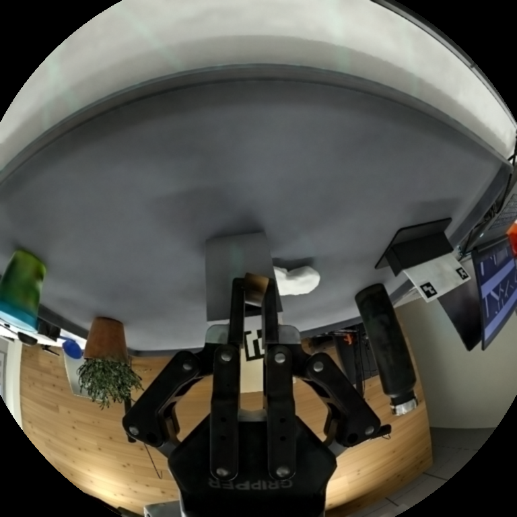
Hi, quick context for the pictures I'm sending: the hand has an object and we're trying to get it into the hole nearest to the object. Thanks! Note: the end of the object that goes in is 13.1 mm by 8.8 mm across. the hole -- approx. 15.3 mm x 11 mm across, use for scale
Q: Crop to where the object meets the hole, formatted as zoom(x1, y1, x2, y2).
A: zoom(210, 240, 310, 340)
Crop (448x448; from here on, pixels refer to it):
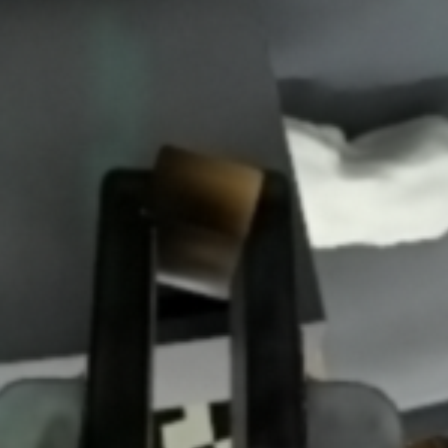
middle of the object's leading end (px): (195, 263)
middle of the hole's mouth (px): (195, 281)
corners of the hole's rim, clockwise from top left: (142, 255), (238, 242), (250, 307), (150, 321)
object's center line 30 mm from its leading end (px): (203, 195)
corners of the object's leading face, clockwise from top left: (162, 225), (243, 248), (229, 301), (146, 278)
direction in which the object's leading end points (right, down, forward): [-0.06, 0.46, 0.89]
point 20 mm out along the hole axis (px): (192, 226)
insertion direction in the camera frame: [0.00, 0.56, 0.83]
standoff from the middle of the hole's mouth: 2.7 mm
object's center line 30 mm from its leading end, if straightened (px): (189, 169)
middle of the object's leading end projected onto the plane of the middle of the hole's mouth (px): (195, 269)
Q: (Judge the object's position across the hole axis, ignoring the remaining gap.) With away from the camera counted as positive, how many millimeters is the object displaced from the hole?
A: 1.9 mm
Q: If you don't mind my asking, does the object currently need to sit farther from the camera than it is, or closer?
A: closer
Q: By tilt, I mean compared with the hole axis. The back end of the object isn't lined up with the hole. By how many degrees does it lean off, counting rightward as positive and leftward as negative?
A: +3°
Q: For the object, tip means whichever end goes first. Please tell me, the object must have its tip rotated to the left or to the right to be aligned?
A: To the right.
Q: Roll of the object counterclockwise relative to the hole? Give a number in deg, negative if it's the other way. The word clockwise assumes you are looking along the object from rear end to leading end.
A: -23
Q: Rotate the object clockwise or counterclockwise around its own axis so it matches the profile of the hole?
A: counterclockwise
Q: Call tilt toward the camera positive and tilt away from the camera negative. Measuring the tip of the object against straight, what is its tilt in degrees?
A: -7°
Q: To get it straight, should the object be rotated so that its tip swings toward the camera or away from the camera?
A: Toward the camera
